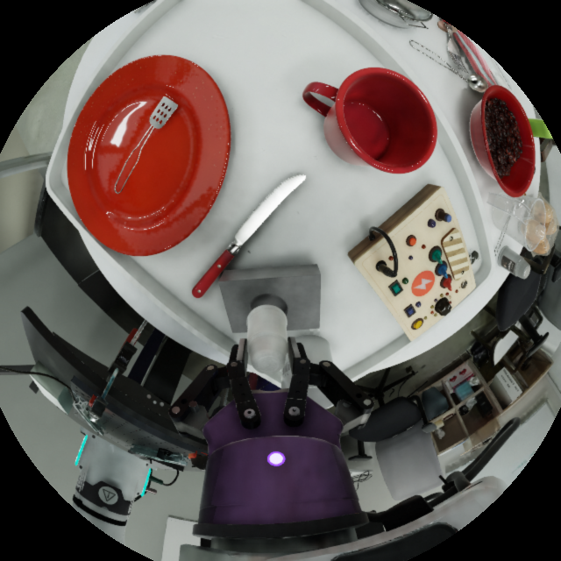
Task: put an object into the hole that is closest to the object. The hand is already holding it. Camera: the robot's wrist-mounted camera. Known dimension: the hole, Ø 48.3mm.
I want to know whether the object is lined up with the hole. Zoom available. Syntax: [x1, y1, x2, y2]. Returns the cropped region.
[200, 260, 350, 410]
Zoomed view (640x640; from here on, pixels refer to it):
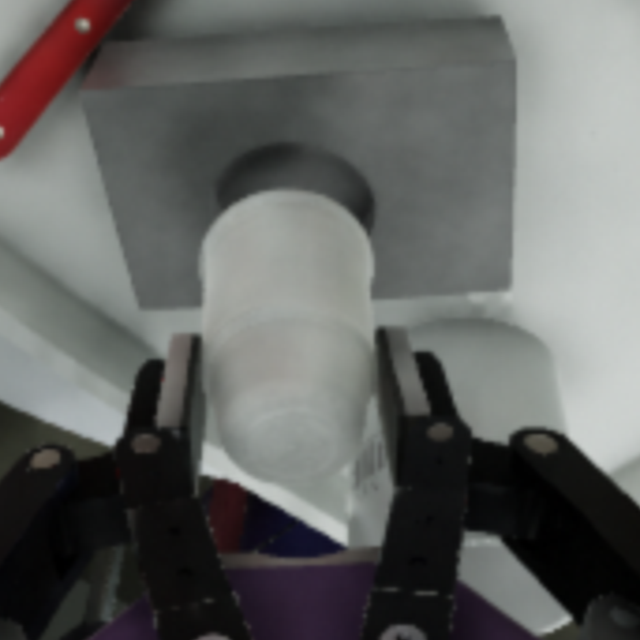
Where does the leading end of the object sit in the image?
(286,264)
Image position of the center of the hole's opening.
(292,212)
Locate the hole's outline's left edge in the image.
(209,204)
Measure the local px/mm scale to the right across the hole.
3.4
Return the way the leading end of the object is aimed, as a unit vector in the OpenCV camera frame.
[-0.07, -0.35, 0.94]
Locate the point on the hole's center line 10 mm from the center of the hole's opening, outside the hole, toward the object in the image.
(290,234)
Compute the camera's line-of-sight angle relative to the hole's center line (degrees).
37.6°
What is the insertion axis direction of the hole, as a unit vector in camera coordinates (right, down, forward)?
[0.01, -0.49, 0.87]
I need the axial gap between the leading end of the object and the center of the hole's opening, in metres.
0.0272 m
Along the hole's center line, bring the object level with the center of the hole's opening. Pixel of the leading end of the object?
(291,203)
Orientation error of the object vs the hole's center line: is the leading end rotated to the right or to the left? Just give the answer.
Left
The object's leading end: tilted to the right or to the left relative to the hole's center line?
Left
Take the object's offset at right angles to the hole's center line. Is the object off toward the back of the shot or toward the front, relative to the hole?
Toward the front
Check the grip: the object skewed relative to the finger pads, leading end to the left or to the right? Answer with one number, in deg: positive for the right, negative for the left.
0.3
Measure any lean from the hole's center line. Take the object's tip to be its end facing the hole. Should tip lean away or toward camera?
toward
